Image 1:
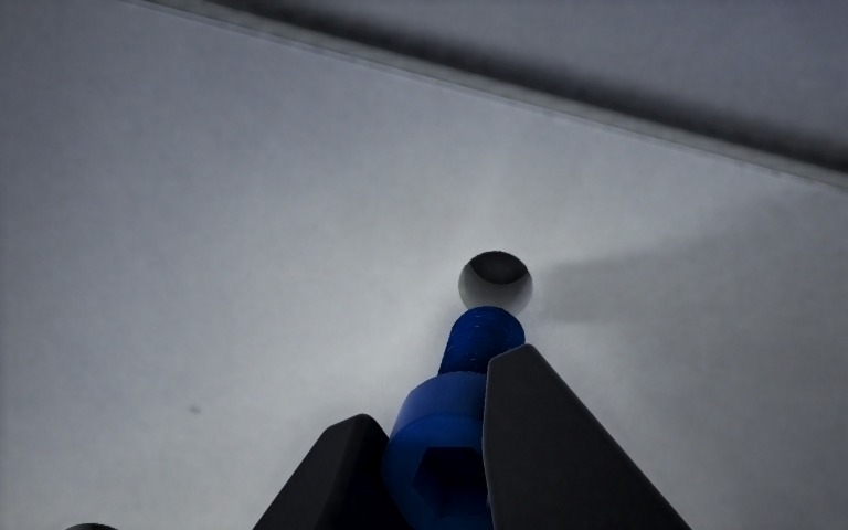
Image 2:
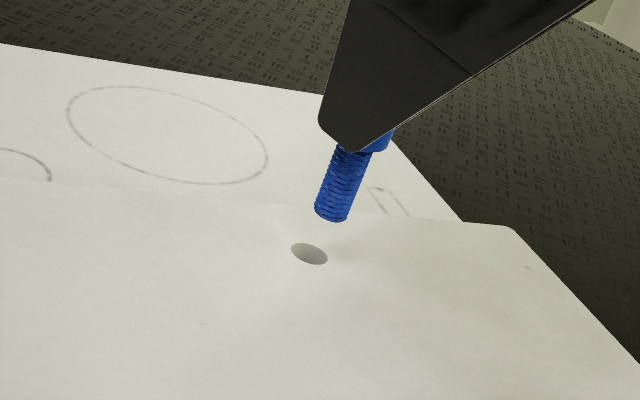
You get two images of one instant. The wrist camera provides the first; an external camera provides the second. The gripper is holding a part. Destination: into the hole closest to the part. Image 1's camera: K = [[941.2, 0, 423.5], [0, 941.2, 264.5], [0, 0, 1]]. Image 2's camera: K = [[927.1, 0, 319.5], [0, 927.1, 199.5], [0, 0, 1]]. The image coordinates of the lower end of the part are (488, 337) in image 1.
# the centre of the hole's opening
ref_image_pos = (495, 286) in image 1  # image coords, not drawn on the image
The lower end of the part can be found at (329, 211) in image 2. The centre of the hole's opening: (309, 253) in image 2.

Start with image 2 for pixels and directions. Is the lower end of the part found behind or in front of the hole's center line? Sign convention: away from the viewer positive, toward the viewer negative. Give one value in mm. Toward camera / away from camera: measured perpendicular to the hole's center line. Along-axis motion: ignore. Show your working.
Image 2: leading end at (329, 211), hole at (309, 253)
Image 1: leading end at (488, 337), hole at (495, 286)
Let g be the gap along the axis, d the offset away from image 2's camera, and s the offset to the right in image 2
s ≈ 1.1 mm
In image 2 it looks 10.5 mm out along the axis: 0.88 g + 0.48 d = 10.5
In image 1 it looks 5.7 mm out along the axis: 0.33 g - 0.74 d + 0.58 s = 5.7
Solving: g = 12.6 mm, d = -1.2 mm
Final answer: -1.2
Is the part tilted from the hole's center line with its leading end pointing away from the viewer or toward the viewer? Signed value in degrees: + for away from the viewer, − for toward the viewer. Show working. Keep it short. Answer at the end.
If it were straight, the part would be seen about 64° from end-on
It's seen about 60° from end-on
Its back end leans 64 - 60 = 4° toward the viewer, so its leading end points away from the viewer
Final answer: 4
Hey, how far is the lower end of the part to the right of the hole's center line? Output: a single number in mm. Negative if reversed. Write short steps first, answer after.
Leading end at (329, 211), hole at (309, 253)
Gap along the axis ≈ 12.6 mm
Pushed straight in, it lands at (313, 257)
Its miss has a component of 4.7 px to the right
Scale that way ≈ 4.24 px/mm
Offset = 4.7 / 4.24 = 1.1 mm
Final answer: 1.1
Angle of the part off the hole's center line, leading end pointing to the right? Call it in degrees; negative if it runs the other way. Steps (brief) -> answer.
Leading end at (329, 211)
10 mm back along its center line: (344, 175)
If it were straight, that would be at (343, 174)
The difference has a component of 0.7 px to the right
At about 4.46 px/mm, that's 0.7 / 4.46 = 0.2 mm
Its back end leans asin(0.2 / 10) = 1° that way, so its leading end points to the left
Final answer: -1
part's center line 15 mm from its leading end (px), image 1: (473, 404)
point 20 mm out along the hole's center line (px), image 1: (485, 349)
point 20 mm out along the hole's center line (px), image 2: (336, 180)
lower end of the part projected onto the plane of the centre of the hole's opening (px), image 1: (494, 299)
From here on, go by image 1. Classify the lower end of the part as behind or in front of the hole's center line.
behind
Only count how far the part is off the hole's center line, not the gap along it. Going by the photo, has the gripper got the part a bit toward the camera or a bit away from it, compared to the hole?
A bit away from the camera, 1.7 mm.
